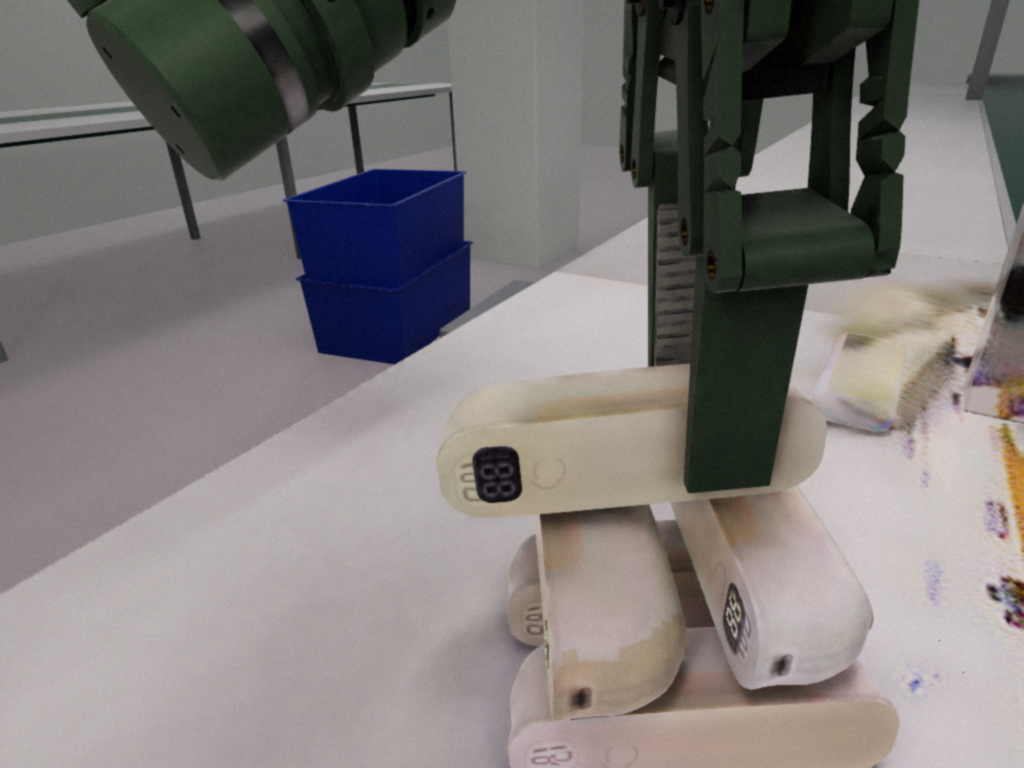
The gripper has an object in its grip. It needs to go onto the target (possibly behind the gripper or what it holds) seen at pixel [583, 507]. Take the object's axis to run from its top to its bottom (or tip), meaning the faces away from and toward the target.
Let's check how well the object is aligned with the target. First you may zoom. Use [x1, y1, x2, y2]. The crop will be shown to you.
[400, 210, 830, 640]
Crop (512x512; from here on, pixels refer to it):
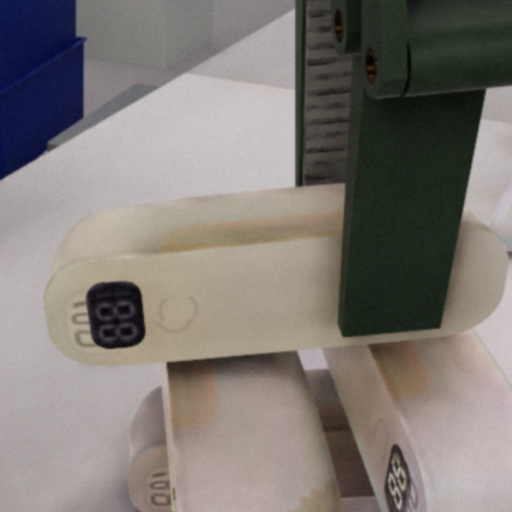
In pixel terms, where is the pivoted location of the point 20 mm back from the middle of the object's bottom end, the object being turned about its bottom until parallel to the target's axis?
(268, 257)
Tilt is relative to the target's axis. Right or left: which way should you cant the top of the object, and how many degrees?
Right, 3 degrees
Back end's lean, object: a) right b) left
b
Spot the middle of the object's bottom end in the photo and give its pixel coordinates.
(264, 321)
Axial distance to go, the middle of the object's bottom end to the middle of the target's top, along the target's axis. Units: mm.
7.3 mm
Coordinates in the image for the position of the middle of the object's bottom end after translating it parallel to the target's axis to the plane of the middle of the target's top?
(263, 343)
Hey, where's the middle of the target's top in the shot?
(217, 353)
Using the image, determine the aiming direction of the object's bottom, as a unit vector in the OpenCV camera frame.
[0.09, 0.88, 0.46]
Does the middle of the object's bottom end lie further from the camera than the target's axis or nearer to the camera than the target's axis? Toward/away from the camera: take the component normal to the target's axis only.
Further
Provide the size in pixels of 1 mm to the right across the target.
3.8
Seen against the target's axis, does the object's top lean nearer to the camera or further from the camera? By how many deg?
1 deg nearer
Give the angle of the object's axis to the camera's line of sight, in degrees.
54
